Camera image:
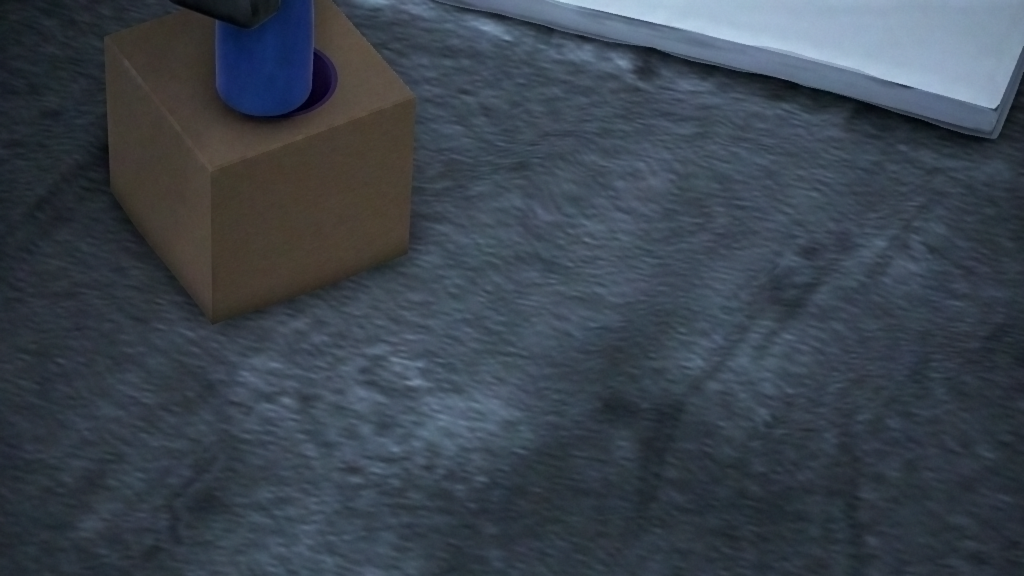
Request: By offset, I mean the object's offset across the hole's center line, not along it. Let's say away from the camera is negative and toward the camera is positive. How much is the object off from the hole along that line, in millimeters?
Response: +5 mm

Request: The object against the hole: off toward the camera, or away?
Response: toward the camera

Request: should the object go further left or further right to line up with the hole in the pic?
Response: further right

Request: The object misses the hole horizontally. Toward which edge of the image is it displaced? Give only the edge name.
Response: left
